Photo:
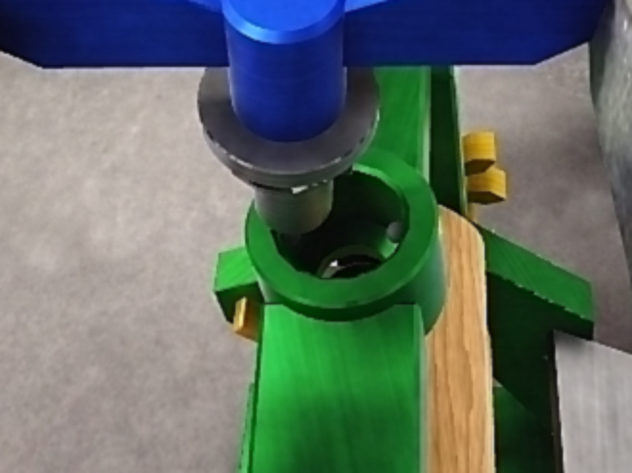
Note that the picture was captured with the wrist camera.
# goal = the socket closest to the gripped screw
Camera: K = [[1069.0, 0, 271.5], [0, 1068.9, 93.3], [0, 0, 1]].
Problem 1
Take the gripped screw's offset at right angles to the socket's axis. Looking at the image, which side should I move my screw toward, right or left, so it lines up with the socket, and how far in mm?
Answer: Right, 6 mm

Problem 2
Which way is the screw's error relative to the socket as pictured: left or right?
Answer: Left

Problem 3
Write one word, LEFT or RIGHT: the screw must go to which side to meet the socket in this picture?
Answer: RIGHT

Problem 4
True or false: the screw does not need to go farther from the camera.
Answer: True

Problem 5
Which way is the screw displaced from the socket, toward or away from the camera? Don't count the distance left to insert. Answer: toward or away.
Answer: away

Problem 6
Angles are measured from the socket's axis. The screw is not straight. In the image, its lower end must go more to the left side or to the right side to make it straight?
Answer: right

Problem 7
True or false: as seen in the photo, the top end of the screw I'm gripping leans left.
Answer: False

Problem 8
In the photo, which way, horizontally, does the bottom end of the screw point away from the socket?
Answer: Left

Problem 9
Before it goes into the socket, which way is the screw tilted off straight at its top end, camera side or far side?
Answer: Camera side

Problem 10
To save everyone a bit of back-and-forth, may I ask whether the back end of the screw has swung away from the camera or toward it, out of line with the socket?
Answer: Toward
